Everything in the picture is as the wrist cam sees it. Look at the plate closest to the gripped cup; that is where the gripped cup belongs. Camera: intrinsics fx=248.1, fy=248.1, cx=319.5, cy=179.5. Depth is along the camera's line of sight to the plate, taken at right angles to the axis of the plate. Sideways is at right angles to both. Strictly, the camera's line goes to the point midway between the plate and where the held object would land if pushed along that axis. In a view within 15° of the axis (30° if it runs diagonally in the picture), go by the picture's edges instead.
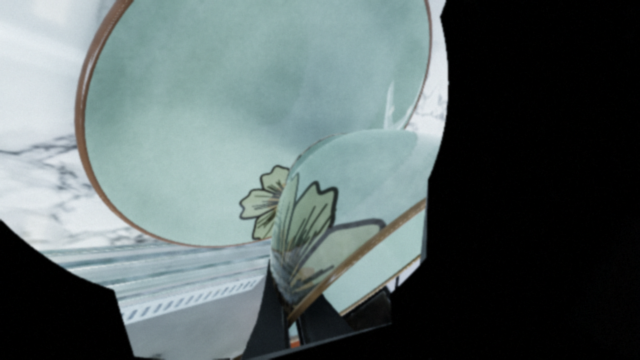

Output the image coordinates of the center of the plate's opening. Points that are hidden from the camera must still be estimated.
(303,147)
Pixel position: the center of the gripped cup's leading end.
(323,168)
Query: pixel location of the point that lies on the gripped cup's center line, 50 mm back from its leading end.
(378,234)
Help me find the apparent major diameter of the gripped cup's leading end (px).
87 px
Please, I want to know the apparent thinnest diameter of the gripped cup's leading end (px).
47 px
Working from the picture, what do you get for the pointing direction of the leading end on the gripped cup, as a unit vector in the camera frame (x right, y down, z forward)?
[-0.53, -0.68, 0.51]
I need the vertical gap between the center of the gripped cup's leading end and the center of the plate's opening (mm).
18.5 mm
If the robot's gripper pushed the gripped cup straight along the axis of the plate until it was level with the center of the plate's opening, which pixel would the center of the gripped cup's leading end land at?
(308,148)
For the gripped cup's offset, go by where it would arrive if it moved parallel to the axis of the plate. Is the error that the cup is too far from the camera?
Yes
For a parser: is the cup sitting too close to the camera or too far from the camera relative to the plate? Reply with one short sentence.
It is too far from the camera.
